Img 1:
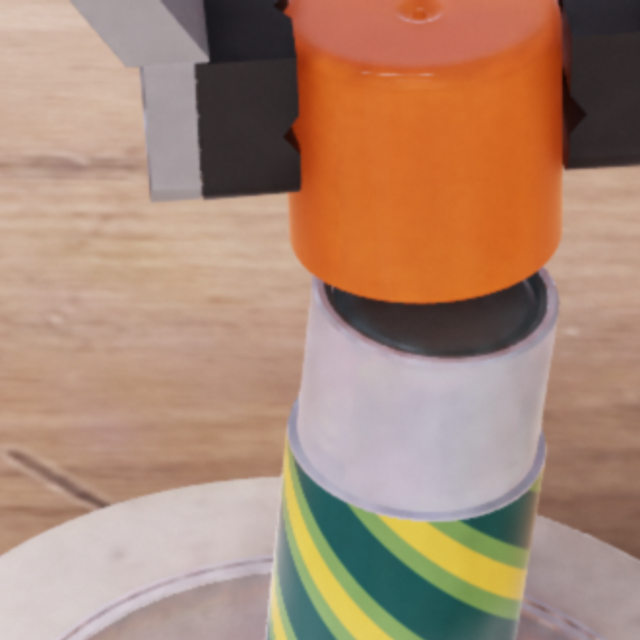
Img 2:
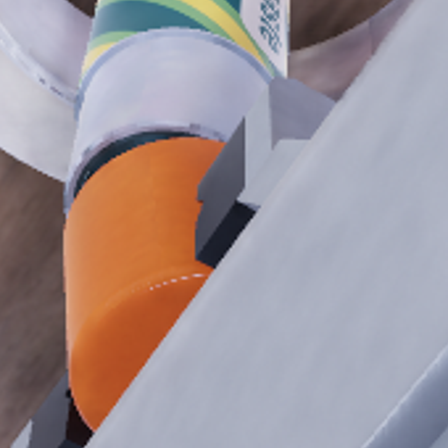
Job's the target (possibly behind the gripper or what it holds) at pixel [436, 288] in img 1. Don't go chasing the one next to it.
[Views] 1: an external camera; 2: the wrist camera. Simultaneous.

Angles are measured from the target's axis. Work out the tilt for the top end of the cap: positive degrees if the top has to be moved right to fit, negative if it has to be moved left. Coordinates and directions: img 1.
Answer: +8°
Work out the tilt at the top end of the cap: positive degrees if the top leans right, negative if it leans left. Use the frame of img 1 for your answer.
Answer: -8°
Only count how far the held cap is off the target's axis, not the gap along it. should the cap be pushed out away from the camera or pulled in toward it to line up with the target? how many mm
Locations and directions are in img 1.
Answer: pulled in toward the camera, 1.2 mm
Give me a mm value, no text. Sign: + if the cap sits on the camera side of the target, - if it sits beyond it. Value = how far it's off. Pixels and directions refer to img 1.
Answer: -1.2
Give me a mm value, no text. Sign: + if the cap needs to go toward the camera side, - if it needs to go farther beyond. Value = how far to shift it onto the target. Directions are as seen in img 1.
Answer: 1.2
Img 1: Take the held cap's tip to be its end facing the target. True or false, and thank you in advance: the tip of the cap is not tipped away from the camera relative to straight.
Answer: True
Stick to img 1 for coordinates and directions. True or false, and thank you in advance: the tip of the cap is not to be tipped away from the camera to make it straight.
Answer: False
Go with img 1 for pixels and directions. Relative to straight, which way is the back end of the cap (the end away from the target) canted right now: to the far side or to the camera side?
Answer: Far side
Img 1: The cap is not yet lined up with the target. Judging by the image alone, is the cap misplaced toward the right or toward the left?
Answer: Toward the left
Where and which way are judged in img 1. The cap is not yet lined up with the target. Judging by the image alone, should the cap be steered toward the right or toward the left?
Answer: Toward the right
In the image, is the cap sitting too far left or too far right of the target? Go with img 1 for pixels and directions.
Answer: Left
